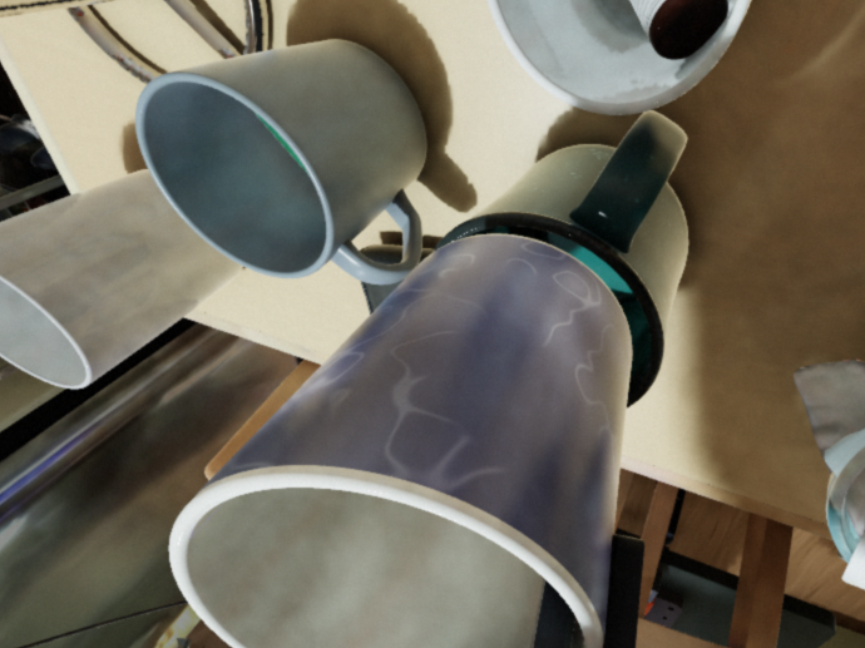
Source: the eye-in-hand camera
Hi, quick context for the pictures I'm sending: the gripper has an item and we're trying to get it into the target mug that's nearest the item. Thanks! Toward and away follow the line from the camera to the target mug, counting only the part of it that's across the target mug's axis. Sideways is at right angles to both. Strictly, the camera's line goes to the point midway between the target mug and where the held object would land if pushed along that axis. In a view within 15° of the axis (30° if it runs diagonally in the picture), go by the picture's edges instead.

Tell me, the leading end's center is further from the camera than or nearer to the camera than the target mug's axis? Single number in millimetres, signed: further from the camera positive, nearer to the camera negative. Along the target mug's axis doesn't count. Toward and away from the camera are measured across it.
-30

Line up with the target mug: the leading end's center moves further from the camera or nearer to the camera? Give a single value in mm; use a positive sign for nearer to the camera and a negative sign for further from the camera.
-30

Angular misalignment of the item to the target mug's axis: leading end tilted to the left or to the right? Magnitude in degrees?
5° left

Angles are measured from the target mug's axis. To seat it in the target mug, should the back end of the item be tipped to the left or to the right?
left

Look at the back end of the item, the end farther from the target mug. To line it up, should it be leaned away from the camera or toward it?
Away

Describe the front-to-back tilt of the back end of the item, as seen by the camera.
Leaning toward the camera
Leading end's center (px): (514, 344)
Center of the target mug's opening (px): (538, 332)
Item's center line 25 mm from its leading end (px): (492, 393)
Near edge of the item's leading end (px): (569, 252)
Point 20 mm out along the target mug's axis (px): (519, 363)
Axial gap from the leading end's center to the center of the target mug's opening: 41 mm
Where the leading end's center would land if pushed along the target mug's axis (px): (558, 277)
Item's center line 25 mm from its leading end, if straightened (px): (480, 397)
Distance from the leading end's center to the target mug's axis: 30 mm
